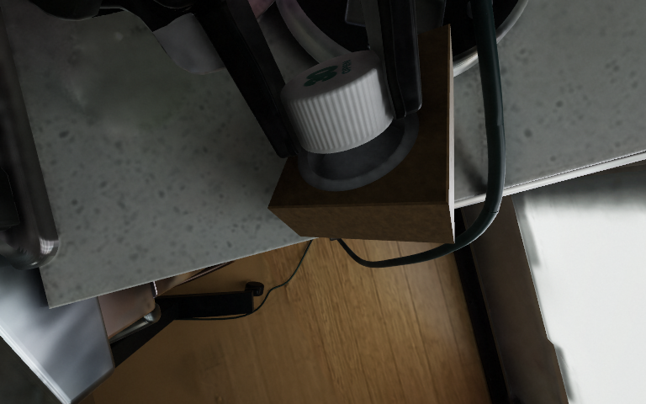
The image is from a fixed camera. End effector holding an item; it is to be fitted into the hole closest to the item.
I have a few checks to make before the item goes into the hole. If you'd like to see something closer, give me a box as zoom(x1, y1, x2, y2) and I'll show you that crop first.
zoom(260, 0, 460, 200)
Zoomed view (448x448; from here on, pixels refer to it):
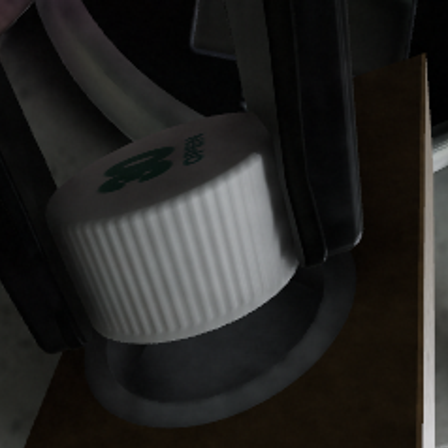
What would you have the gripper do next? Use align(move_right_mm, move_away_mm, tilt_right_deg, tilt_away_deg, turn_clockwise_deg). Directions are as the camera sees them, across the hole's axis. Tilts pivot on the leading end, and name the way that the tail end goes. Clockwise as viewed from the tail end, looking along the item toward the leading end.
align(0.2, -2.0, -9, -10, 0)
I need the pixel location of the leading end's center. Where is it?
(189, 279)
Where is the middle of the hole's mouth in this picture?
(206, 310)
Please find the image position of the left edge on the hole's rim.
(108, 363)
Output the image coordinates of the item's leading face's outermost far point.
(169, 243)
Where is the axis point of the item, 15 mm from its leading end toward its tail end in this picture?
(156, 169)
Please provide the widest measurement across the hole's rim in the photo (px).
235 px
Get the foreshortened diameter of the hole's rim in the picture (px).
146 px
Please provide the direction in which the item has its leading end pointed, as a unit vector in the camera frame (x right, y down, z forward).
[0.33, 0.70, 0.63]
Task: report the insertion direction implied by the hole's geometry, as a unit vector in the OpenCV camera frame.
[0.44, 0.53, 0.73]
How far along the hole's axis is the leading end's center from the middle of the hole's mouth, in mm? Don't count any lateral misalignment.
5 mm
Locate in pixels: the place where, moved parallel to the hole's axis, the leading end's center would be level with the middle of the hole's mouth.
(201, 303)
